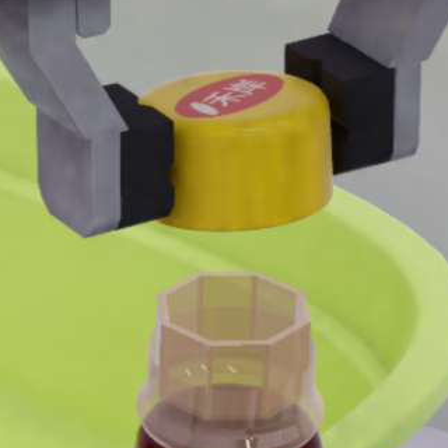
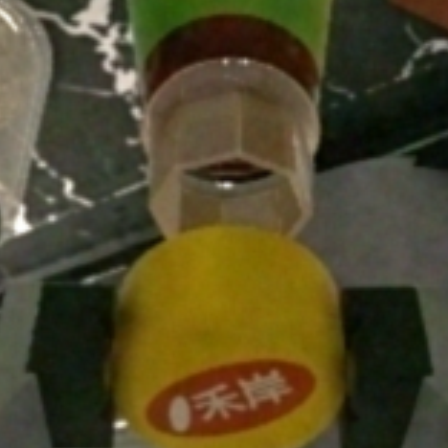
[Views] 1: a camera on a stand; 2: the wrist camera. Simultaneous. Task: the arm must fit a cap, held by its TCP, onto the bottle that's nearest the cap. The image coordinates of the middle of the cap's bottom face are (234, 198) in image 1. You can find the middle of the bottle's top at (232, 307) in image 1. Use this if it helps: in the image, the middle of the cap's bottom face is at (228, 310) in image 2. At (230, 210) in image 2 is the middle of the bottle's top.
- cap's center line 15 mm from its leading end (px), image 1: (229, 108)
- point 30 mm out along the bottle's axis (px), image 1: (238, 139)
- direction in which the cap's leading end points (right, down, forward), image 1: [0.05, 0.93, 0.36]
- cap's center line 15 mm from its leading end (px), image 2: (228, 389)
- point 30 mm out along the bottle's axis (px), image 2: (230, 371)
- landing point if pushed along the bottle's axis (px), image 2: (228, 210)
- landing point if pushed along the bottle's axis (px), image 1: (230, 307)

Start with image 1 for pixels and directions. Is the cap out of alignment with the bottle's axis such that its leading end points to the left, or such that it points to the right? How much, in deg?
right, 4.8 degrees

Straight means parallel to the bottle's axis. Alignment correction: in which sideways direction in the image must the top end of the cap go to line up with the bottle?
Right

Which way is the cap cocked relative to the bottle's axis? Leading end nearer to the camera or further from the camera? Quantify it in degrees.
nearer, 8.2 degrees

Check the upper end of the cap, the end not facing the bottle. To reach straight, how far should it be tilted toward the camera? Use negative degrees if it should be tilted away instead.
8.2°
